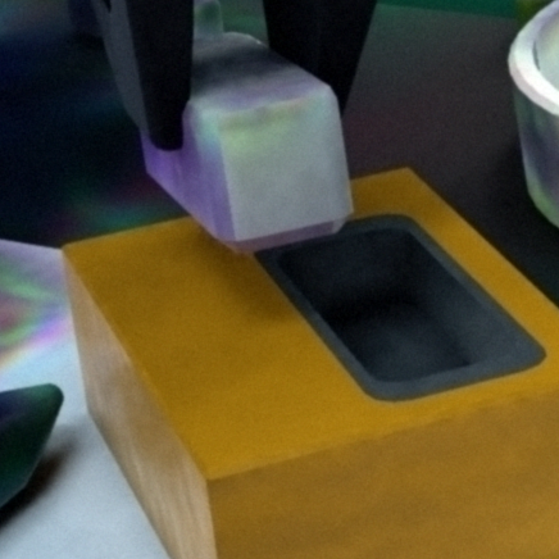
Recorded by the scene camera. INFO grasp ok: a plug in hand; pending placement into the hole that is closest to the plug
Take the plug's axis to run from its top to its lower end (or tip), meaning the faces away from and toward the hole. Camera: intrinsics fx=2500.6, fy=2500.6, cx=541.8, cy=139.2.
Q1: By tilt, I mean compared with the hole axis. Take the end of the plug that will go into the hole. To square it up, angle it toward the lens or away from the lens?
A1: Away from the lens
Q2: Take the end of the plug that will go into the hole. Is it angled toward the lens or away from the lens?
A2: Toward the lens
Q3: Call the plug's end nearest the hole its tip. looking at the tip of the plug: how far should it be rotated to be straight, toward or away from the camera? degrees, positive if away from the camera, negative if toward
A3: +6°
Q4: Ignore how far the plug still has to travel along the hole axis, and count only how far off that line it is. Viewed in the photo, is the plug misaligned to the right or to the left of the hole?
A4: Left
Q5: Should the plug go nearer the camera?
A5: Yes
